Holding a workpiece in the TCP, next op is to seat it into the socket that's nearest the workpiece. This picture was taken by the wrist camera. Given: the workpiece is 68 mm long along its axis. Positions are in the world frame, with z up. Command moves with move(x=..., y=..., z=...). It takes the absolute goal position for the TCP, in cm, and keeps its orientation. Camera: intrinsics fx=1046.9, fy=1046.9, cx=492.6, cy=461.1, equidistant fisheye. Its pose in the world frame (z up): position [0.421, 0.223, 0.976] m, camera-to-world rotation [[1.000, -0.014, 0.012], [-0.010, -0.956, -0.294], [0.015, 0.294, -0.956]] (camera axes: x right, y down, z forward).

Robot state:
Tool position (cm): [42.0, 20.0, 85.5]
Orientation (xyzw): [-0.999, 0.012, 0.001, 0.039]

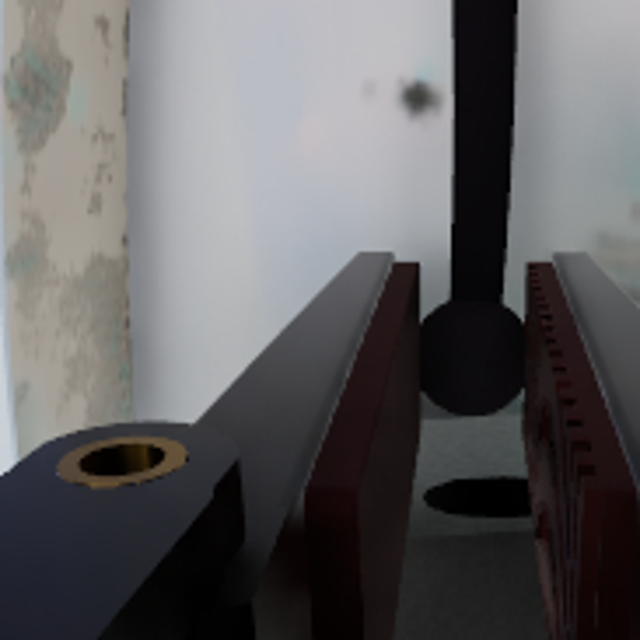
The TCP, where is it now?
[42.0, 20.0, 85.5]
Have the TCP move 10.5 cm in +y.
move(x=42.0, y=30.5, z=85.5)
